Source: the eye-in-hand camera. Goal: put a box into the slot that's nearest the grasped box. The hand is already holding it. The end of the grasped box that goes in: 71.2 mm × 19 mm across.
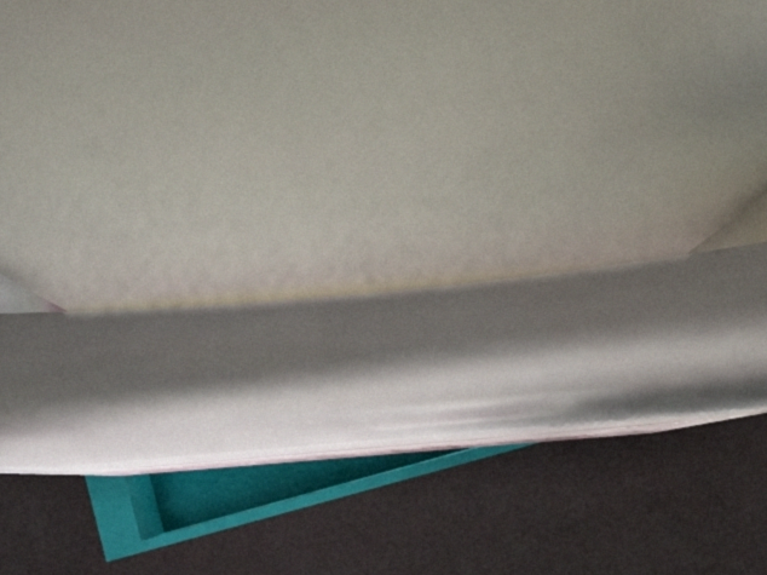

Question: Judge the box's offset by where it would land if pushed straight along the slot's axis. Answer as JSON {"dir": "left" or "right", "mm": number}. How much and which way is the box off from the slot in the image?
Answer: {"dir": "right", "mm": 2.1}
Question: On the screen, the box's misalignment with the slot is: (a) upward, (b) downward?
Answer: (a) upward
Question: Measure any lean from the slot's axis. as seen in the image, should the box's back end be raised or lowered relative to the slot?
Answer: it should be lowered.
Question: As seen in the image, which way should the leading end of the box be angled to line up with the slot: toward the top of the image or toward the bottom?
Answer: top
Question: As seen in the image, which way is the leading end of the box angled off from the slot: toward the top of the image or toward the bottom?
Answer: bottom
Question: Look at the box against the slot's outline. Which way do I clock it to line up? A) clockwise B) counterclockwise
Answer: B
